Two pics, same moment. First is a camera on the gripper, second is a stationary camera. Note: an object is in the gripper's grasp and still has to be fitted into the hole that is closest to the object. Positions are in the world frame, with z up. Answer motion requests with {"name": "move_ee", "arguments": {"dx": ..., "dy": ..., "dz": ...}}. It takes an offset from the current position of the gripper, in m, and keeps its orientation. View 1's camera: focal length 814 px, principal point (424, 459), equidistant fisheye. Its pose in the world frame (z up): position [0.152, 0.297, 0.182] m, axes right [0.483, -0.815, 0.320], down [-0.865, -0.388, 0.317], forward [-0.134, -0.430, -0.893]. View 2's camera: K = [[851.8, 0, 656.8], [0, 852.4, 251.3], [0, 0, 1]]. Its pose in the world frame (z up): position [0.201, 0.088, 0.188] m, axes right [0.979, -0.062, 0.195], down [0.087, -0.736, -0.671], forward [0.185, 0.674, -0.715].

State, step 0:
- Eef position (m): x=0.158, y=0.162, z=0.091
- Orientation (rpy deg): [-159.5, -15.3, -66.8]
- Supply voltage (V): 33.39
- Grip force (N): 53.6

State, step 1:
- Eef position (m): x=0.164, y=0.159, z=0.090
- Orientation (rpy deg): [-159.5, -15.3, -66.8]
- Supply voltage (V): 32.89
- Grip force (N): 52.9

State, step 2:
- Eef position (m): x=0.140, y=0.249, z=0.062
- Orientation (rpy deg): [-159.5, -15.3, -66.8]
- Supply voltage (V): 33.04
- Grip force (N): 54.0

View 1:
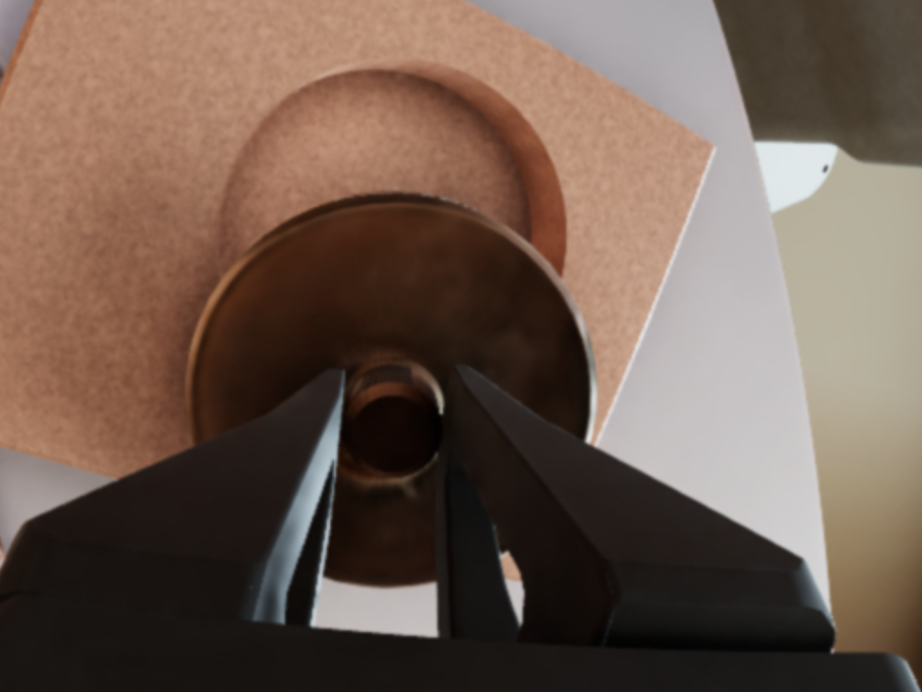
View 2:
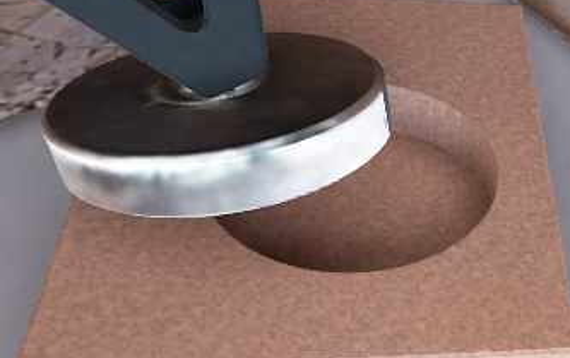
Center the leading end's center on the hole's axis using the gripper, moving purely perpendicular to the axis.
{"name": "move_ee", "arguments": {"dx": 0.024, "dy": 0.008, "dz": 0.000}}

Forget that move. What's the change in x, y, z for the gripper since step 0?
x=-0.018, y=0.087, z=-0.029
